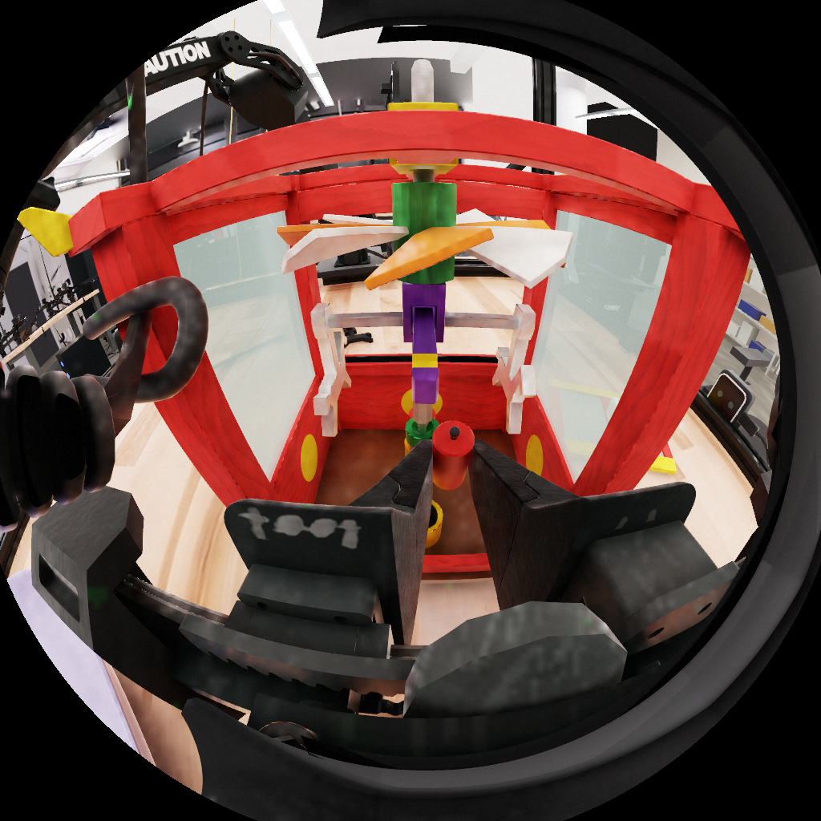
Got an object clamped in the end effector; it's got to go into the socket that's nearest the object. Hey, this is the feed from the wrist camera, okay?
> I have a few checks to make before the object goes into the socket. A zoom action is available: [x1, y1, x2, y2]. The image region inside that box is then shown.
[360, 400, 550, 590]
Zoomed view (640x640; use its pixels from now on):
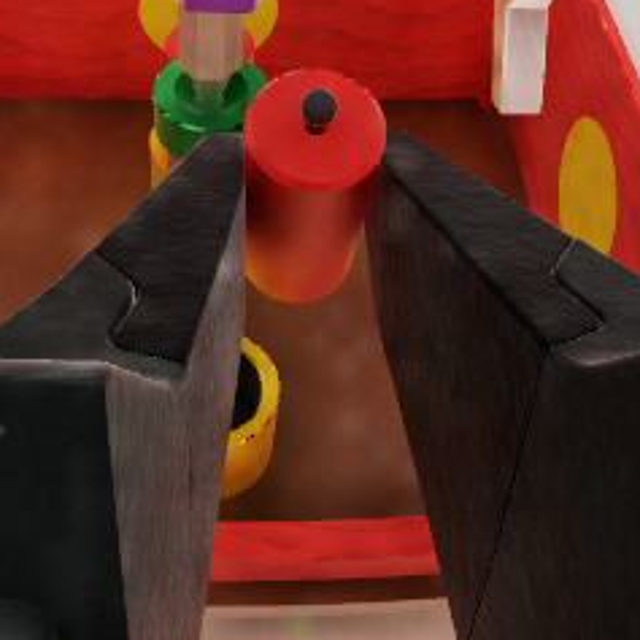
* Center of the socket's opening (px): (208, 386)
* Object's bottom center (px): (295, 252)
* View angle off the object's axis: 23.0°
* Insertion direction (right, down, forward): [0.02, 0.76, 0.65]
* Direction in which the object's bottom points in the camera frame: [0.04, 0.57, 0.82]
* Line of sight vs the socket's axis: 29.3°
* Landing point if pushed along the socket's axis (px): (282, 353)
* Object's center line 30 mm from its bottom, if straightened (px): (315, 77)

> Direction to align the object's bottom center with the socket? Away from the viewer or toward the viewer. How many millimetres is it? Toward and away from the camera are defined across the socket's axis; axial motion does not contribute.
Toward, 6 mm

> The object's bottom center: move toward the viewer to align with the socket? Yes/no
Yes

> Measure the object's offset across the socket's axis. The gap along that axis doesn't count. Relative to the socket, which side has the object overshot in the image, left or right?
Right

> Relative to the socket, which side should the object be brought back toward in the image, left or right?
Left

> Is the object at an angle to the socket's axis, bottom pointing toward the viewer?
No

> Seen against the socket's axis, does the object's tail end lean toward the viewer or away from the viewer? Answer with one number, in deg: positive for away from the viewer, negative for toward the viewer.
-14.2
